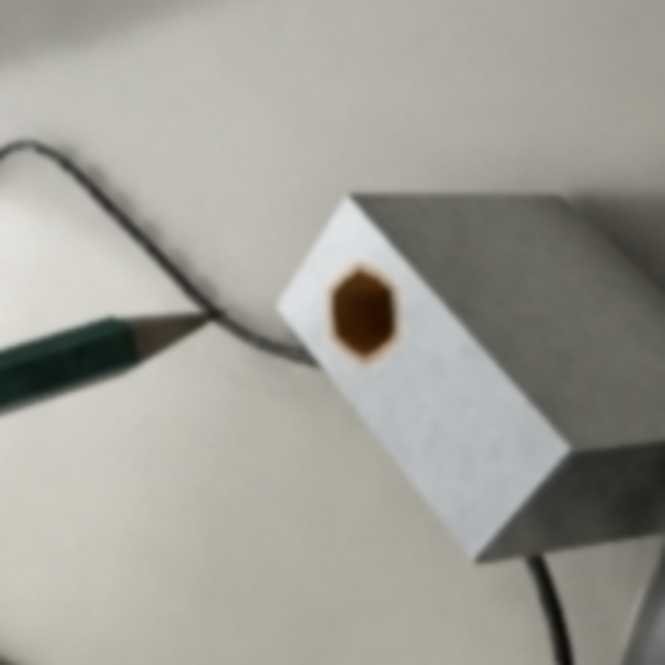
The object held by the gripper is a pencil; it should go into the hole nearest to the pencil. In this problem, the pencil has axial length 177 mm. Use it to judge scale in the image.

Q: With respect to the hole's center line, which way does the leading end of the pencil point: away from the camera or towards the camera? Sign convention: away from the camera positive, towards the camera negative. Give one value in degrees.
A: 2
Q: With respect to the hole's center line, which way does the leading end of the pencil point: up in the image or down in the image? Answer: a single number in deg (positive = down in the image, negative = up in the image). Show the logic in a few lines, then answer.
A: Leading end at x=227, y=310
20 mm back along its center line: x=107, y=348
If it were straight, that would be at x=99, y=316
The difference has a component of 32.1 px down in the image
At about 8.27 px/mm, that's 32.1 / 8.27 = 3.9 mm
Its tail end leans asin(3.9 / 20) = 11° that way, so its leading end points up in the image
Answer: -11
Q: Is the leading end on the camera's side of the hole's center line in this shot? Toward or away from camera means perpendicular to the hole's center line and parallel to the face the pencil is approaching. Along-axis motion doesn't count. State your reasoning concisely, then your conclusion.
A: Leading end at x=227, y=310, hole at x=362, y=313
Gap along the axis ≈ 32.2 mm
Pushed straight in, it lands at x=407, y=302
Its miss has a component of 45.6 px towards the camera
Scale that way ≈ 5.47 px/mm
Offset = 45.6 / 5.47 = 8.3 mm
Answer: yes
